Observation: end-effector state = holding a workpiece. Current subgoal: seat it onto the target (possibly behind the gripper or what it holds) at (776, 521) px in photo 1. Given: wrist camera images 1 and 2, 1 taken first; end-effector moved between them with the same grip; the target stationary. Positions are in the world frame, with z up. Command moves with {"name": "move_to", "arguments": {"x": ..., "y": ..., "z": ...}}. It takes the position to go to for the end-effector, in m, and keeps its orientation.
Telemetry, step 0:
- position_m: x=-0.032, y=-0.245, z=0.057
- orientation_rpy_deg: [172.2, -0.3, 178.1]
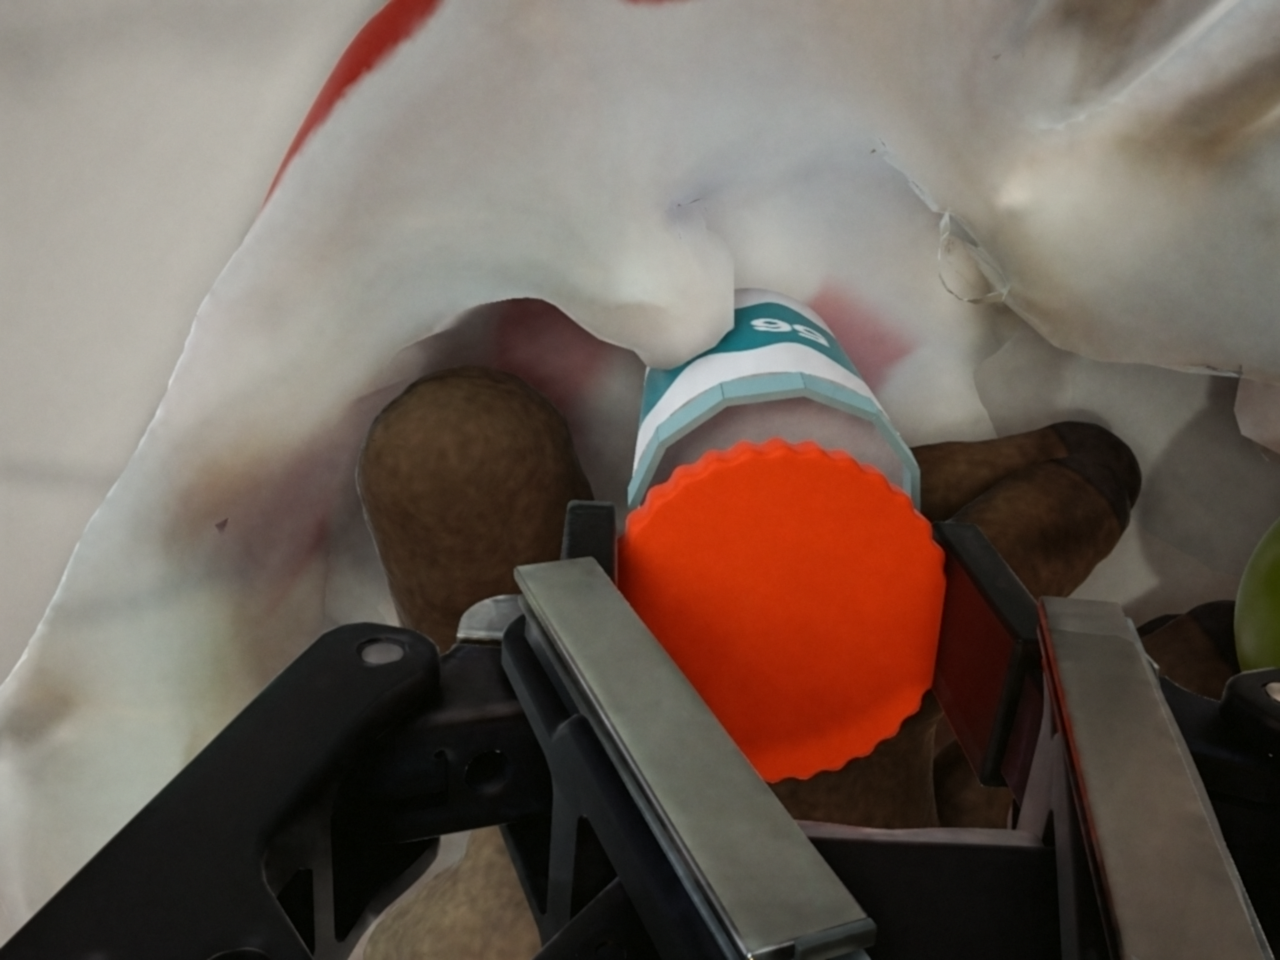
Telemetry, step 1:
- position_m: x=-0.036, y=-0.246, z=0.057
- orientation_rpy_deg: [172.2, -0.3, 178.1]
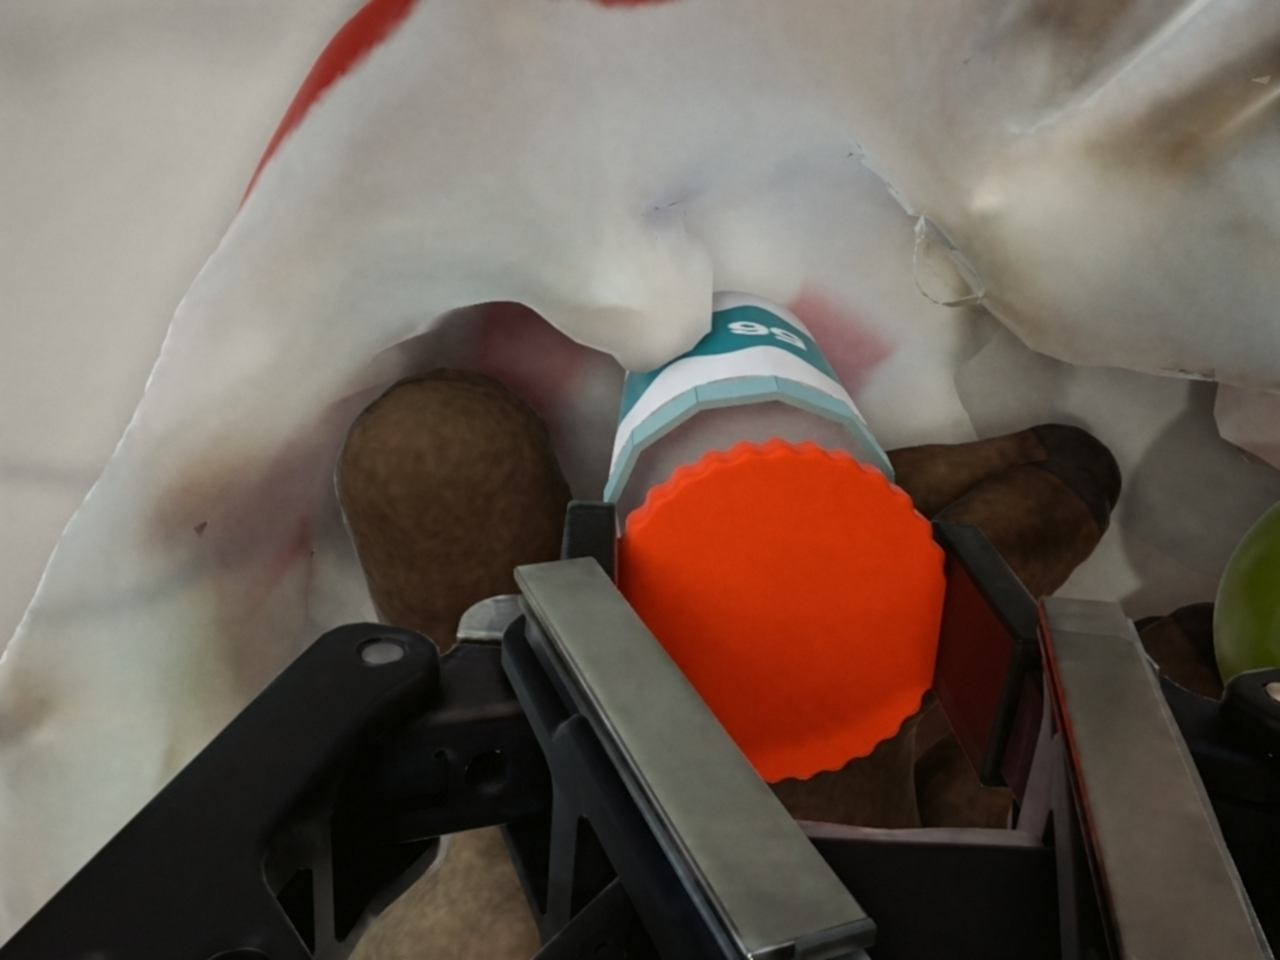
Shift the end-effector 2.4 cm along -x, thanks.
{"name": "move_to", "arguments": {"x": -0.060, "y": -0.246, "z": 0.057}}
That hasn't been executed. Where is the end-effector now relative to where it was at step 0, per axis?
x=-0.004, y=-0.001, z=0.000
